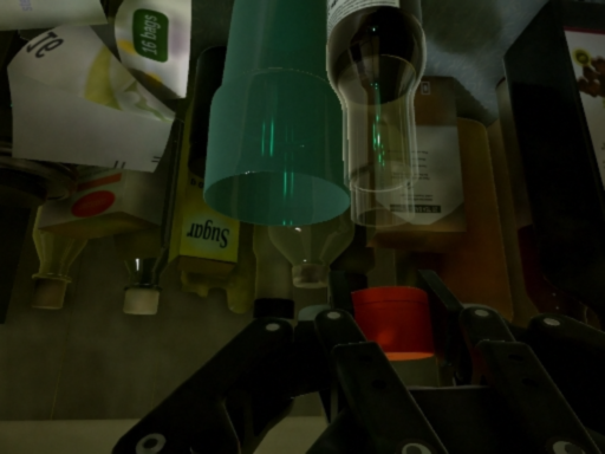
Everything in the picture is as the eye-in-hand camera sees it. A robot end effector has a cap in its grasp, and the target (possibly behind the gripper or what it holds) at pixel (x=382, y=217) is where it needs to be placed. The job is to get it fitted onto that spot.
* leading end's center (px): (385, 296)
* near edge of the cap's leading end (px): (384, 286)
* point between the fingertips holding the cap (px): (379, 292)
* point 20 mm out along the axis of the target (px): (384, 264)
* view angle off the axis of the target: 71°
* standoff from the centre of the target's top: 3.27 cm
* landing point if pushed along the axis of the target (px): (381, 217)
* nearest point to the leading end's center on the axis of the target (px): (386, 296)
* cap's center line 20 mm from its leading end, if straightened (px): (387, 350)
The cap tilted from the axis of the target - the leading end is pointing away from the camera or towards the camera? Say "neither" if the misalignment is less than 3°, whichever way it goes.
away
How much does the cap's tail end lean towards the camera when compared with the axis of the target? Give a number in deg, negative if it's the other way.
5
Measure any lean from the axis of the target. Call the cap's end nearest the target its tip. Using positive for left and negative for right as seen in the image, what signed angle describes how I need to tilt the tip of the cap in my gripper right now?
-3°
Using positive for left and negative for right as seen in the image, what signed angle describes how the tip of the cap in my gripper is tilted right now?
3°
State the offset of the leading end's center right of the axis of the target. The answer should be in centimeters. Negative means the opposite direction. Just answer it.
-0.04
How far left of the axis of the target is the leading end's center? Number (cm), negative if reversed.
0.04
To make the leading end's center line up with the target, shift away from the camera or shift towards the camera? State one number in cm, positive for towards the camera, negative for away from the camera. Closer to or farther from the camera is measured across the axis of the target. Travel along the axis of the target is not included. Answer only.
-0.03
